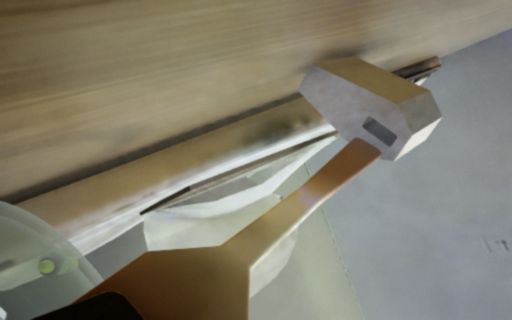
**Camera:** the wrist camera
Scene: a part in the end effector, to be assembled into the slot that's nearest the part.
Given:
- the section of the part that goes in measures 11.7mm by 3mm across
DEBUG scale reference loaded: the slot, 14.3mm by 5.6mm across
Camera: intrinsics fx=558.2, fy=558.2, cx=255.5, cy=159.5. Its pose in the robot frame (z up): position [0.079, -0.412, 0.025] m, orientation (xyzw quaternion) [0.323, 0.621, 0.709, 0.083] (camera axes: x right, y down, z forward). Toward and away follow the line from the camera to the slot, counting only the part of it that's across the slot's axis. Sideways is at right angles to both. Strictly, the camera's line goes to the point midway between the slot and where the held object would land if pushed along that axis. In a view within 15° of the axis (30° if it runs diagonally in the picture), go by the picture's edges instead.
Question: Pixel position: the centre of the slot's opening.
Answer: [379, 131]
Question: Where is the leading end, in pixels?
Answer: [368, 146]
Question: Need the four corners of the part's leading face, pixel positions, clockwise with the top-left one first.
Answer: [358, 135], [383, 151], [379, 157], [354, 142]
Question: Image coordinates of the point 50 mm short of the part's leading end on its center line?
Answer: [322, 185]
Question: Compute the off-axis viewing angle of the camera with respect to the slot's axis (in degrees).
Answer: 22 deg
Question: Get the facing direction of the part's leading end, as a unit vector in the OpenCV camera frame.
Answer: [0.44, -0.25, 0.86]
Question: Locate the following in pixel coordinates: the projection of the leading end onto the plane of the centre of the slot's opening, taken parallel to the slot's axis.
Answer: [385, 137]
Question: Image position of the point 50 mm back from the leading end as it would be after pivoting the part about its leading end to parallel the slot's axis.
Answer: [308, 180]
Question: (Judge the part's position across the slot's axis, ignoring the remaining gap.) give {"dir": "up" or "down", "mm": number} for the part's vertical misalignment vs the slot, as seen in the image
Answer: {"dir": "down", "mm": 3}
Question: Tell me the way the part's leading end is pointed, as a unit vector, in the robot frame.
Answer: [0.07, 1.00, -0.06]
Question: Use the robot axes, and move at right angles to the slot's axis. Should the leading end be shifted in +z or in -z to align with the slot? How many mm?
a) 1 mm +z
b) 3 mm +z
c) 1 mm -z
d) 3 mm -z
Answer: d
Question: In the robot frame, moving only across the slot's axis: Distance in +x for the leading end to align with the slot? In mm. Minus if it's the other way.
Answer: +1
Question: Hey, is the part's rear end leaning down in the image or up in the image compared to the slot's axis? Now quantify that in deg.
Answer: Down, 4 deg
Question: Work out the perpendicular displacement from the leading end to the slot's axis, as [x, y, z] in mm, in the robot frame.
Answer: [1.3, 0.0, -3.0]
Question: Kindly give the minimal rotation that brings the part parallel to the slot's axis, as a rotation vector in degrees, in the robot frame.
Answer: [3, 0, 4]
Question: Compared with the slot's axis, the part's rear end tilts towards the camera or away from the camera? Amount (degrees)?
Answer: Towards, 3 deg
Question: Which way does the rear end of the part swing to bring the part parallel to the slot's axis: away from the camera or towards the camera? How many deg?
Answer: Away, 3 deg
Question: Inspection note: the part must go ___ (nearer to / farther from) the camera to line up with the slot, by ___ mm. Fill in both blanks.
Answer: Farther from, 1 mm
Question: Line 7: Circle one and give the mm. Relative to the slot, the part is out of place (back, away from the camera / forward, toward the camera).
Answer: Forward, toward the camera, 1 mm
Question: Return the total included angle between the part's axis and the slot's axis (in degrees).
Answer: 5 deg
